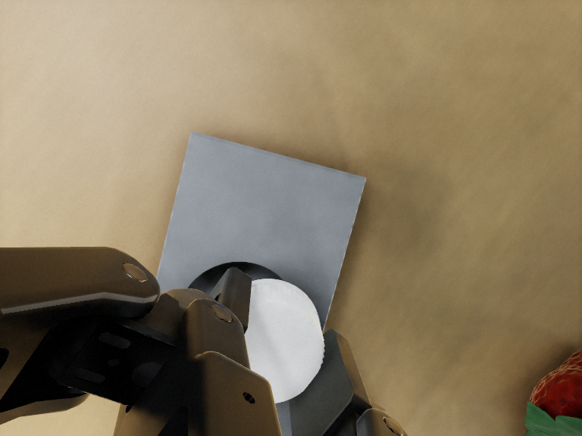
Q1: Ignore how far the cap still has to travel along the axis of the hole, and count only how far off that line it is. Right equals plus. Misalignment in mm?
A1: 8.3 mm
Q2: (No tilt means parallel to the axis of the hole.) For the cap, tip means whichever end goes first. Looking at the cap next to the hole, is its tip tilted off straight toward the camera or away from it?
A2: Its tip is tilted off toward the camera.
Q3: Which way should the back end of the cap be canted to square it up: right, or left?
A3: It should be canted right.
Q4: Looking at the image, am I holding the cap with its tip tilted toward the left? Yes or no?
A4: No
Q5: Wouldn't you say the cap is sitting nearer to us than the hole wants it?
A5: No
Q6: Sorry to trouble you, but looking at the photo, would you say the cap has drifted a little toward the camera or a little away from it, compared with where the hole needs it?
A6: away
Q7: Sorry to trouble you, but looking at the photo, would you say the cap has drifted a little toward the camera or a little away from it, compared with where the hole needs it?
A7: away
